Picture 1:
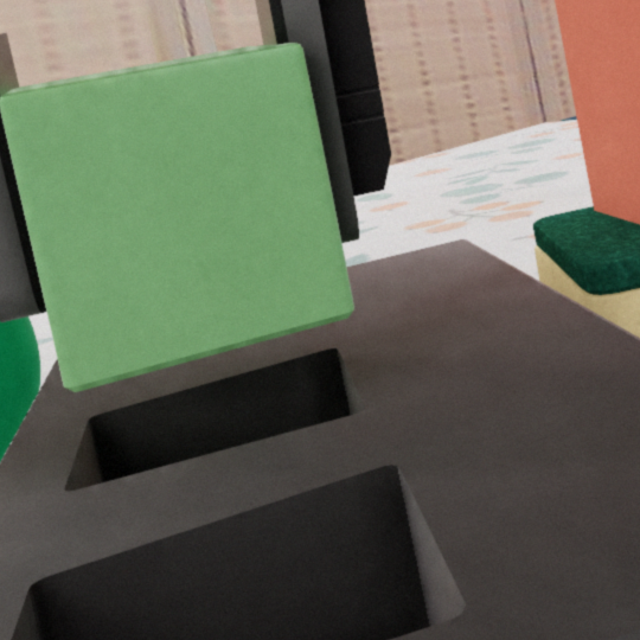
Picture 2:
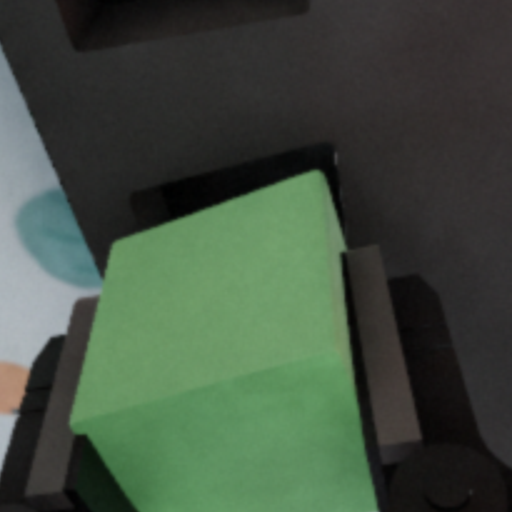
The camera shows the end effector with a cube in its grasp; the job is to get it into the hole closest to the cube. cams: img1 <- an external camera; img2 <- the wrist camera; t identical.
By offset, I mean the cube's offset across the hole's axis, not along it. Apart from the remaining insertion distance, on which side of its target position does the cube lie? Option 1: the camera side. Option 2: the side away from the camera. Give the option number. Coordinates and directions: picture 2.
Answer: 1
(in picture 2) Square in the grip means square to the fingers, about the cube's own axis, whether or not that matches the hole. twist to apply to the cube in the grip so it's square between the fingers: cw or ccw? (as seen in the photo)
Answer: cw
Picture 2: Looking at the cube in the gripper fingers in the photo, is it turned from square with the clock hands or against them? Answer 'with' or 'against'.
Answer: against
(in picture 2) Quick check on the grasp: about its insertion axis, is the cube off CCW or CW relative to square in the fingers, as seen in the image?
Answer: CCW
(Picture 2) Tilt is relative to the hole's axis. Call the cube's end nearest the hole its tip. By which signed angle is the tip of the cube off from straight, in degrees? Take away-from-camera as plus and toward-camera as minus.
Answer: -2°
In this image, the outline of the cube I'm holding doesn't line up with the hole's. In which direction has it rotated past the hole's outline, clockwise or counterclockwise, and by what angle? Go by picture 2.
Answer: Counterclockwise, 6°.
